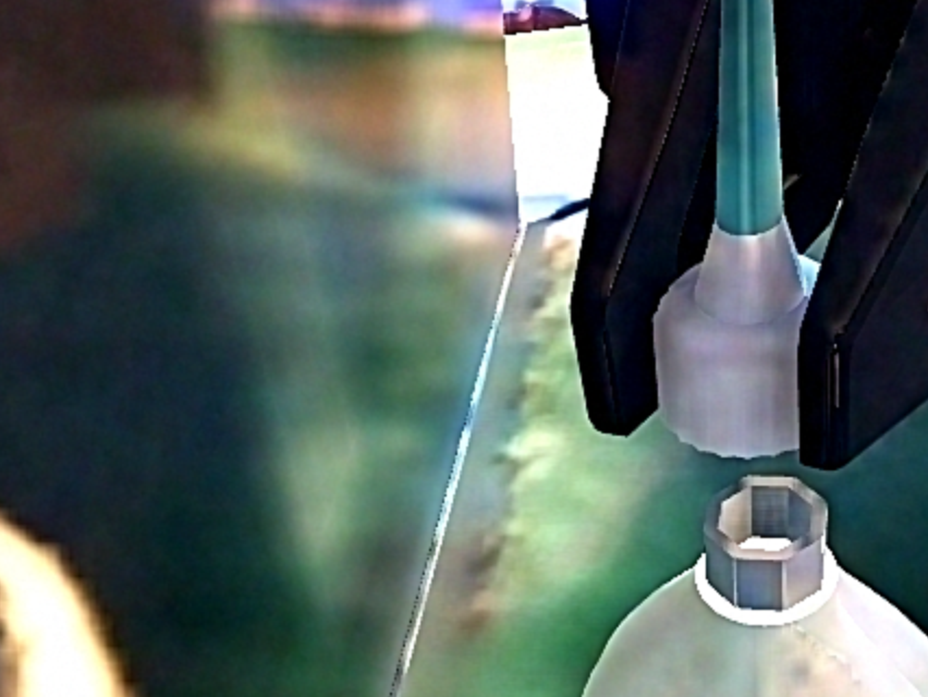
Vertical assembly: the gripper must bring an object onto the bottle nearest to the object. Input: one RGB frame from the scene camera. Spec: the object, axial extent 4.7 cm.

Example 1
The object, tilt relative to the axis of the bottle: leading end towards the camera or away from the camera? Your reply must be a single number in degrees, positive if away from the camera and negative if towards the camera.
0.0

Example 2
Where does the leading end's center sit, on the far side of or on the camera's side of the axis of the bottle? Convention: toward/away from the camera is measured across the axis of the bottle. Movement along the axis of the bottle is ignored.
Camera's side

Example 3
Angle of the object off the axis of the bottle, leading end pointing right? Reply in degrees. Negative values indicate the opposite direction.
-0.4

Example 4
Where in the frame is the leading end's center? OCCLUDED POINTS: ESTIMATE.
[751, 398]

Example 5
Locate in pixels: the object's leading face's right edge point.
[847, 393]

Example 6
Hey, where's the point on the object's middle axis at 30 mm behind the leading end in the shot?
[748, 76]

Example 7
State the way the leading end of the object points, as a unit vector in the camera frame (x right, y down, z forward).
[0.20, 0.63, 0.75]

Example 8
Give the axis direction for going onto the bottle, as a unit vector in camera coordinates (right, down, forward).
[0.21, 0.63, 0.75]

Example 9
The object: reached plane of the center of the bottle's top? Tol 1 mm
No

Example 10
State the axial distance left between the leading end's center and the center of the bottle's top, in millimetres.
17.4 mm

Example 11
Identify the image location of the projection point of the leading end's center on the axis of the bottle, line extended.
[763, 380]

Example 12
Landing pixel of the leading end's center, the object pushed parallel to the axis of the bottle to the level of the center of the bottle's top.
[754, 534]
